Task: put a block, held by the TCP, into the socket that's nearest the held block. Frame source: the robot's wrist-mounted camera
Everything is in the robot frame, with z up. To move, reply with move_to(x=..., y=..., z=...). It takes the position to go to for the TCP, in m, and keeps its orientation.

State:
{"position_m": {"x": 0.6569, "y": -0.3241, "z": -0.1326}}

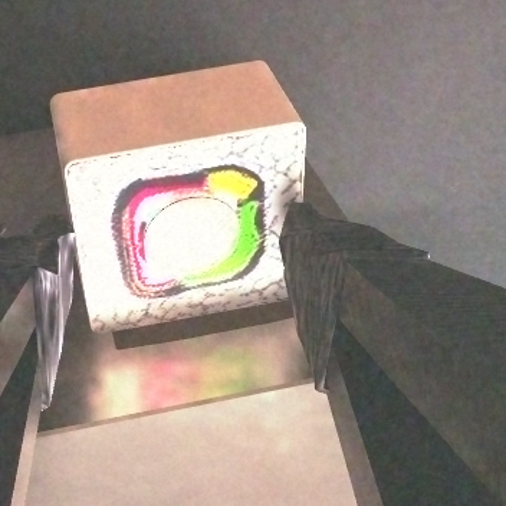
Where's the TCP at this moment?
{"x": 0.6569, "y": -0.3241, "z": -0.1326}
